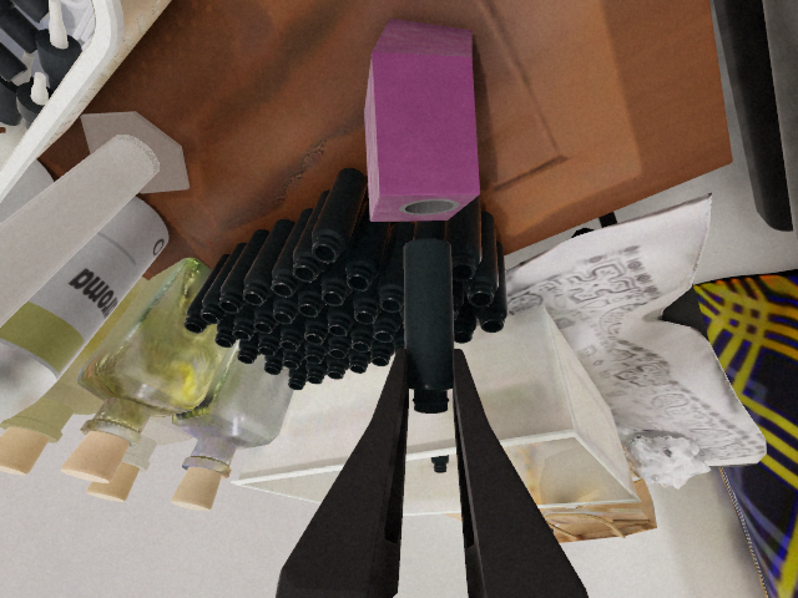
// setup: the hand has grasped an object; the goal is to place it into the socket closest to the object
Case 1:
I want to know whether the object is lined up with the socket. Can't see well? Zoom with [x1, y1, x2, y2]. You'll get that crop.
[270, 110, 580, 420]
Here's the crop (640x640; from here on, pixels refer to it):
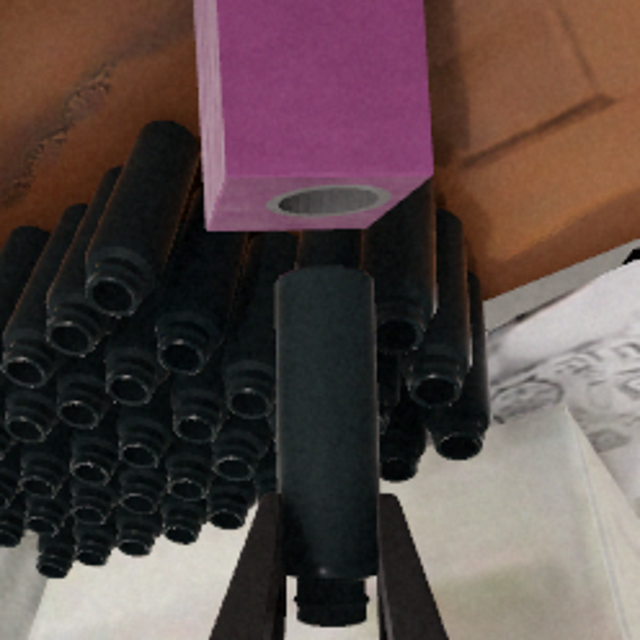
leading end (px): (324, 278)
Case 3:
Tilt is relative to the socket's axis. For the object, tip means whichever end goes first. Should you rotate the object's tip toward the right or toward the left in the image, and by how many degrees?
Toward the left, 2°
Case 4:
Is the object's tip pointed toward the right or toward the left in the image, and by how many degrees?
Toward the right, 2°
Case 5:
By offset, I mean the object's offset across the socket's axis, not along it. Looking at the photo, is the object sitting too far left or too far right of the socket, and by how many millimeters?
Too far left, 2 mm
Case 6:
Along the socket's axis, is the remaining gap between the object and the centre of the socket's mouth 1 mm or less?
no
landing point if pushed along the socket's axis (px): (319, 200)
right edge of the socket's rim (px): (378, 198)
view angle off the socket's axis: 76°
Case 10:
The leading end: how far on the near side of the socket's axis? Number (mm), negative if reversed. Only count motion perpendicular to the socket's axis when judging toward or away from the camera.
2
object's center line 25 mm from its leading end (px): (327, 408)
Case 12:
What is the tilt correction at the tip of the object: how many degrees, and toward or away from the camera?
8° toward the camera
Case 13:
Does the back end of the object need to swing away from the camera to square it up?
Yes
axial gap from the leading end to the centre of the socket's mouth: 15 mm
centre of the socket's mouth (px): (328, 202)
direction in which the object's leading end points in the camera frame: [-0.01, -0.99, 0.15]
